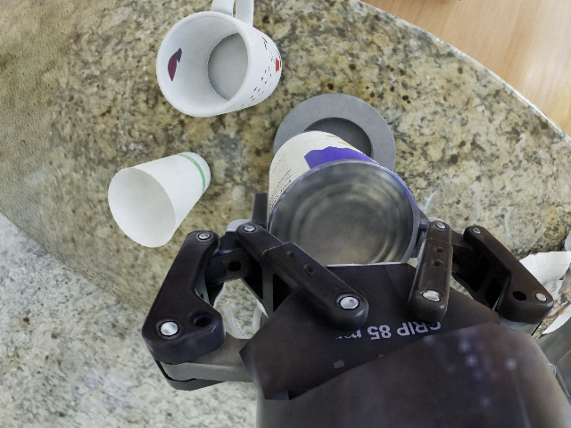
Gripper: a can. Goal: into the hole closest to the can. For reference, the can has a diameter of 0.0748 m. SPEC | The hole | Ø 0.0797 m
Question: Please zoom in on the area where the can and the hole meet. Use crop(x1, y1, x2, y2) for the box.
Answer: crop(240, 70, 430, 260)
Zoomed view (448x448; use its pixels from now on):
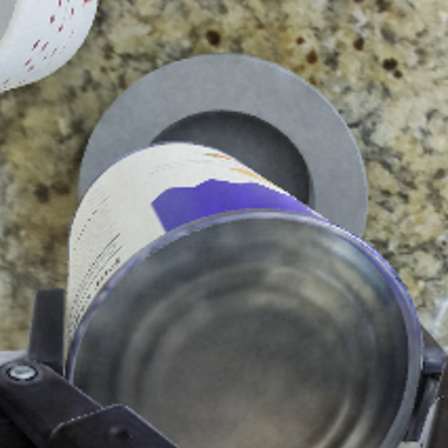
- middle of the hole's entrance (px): (222, 202)
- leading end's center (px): (176, 248)
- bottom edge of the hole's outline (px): (217, 288)
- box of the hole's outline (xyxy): [130, 110, 315, 289]
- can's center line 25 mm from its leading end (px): (187, 269)
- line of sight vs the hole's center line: 14°

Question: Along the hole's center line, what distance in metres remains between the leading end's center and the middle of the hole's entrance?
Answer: Unclear from nearly end-on: probably 0.0380 to 0.0680 m. A look from the side would settle it.
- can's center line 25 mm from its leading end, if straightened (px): (168, 272)
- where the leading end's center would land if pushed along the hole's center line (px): (189, 205)

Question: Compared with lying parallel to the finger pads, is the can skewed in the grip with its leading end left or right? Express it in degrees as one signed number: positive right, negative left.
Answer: 0

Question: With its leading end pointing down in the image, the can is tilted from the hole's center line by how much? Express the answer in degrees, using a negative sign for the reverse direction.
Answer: 3

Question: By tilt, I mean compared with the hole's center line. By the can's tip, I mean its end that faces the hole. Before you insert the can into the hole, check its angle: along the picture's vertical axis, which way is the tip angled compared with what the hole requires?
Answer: Down

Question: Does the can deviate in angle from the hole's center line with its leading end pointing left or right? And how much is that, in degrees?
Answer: 13° left

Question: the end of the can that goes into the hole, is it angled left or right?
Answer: left
